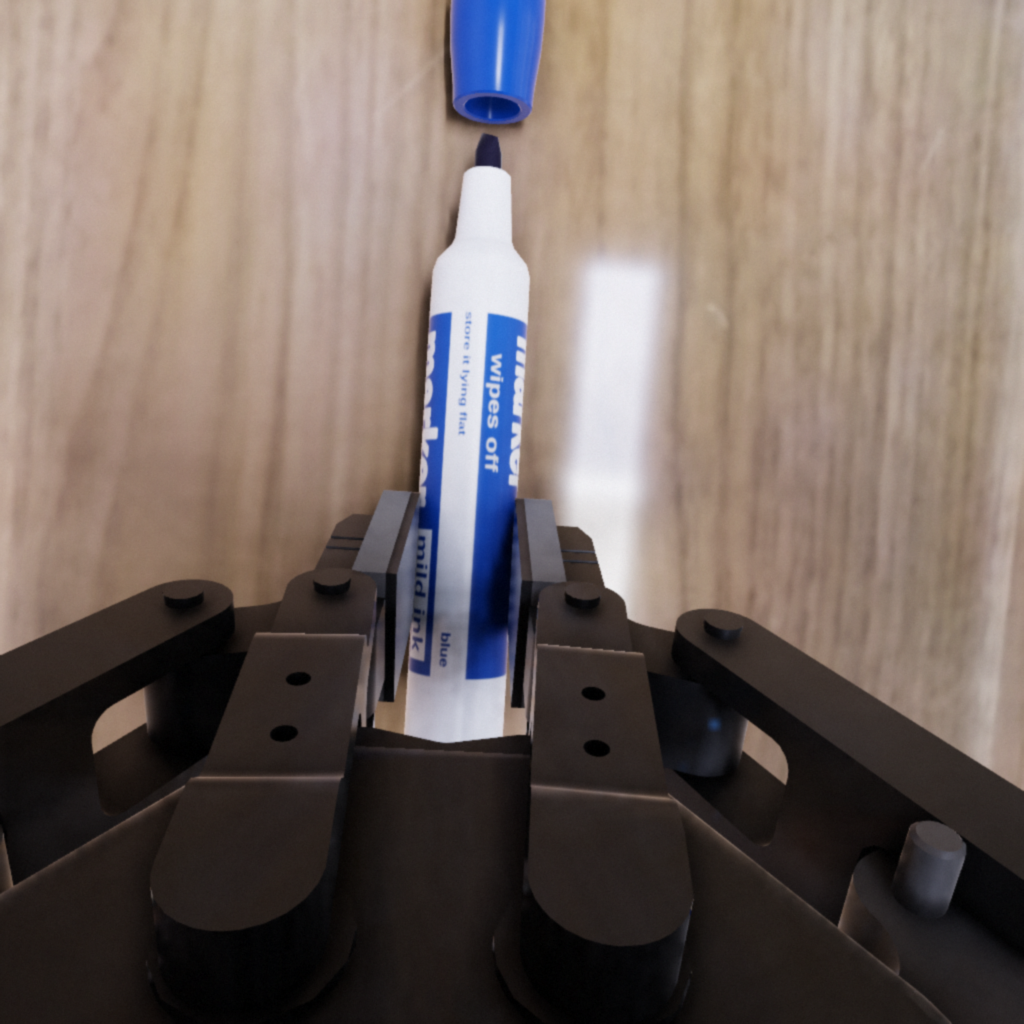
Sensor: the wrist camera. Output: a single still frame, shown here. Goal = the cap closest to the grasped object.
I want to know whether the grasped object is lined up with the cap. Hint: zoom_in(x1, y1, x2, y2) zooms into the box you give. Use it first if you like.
zoom_in(350, 20, 680, 350)
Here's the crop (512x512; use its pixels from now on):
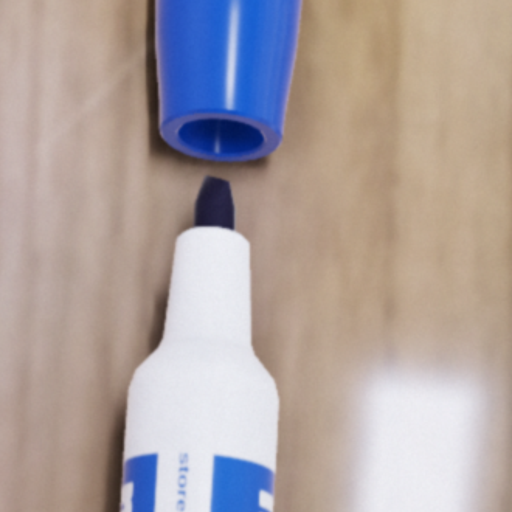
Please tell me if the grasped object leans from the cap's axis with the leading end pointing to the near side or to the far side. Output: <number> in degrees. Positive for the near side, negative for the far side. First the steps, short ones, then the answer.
If it were straight, the grasped object would be seen about 69° from end-on
It's seen about 66° from end-on
Its back end leans 69 - 66 = 3° to the near side, so its leading end points to the far side
Answer: -3
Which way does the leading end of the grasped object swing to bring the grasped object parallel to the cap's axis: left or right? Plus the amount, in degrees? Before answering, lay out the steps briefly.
Leading end at (212, 170)
30 mm back along its center line: (197, 419)
If it were straight, that would be at (198, 423)
The difference has a component of 1.0 px left
At about 8.3 px/mm, that's 1.0 / 8.3 = 0.1 mm
Its back end leans asin(0.1 / 30) = 0° that way
Answer: 0°
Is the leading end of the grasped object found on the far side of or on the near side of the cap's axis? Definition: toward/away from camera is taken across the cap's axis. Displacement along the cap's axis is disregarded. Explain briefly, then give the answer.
Leading end at (212, 170), cap at (220, 138)
Gap along the axis ≈ 6.2 mm
Pushed straight in, it lands at (215, 118)
Its miss has a component of 19.6 px to the near side
Scale that way ≈ 3.41 px/mm
Offset = 19.6 / 3.41 = 5.7 mm
Answer: Near side
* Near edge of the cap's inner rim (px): (222, 120)
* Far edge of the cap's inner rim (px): (219, 155)
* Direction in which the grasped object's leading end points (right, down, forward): [0.06, -1.00, 0.01]
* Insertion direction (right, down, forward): [0.06, -1.00, -0.06]
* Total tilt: 4°
